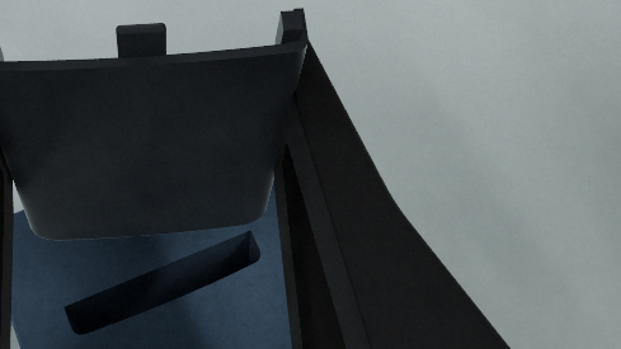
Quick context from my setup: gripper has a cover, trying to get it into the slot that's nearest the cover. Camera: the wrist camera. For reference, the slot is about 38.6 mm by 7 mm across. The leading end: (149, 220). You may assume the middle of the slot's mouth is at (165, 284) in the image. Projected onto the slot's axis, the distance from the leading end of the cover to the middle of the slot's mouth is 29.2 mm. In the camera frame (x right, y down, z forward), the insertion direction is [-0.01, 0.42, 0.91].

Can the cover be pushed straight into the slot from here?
No. Tilt the cover's tail end 3° to the left, pivoting on its leading end. Roll it 17° anticlockwise, as seen from its tail end. Shift the cover 2.9 mm toward the viewer. Then guide it straight in.
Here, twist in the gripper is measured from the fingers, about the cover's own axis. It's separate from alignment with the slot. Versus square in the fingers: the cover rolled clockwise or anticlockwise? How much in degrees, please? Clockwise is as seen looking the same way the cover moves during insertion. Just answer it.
anticlockwise, 1°
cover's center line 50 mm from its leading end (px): (142, 73)
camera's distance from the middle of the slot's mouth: 19.0 cm
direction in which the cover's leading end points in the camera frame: [-0.06, 0.44, 0.90]
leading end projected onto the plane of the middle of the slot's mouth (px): (160, 270)
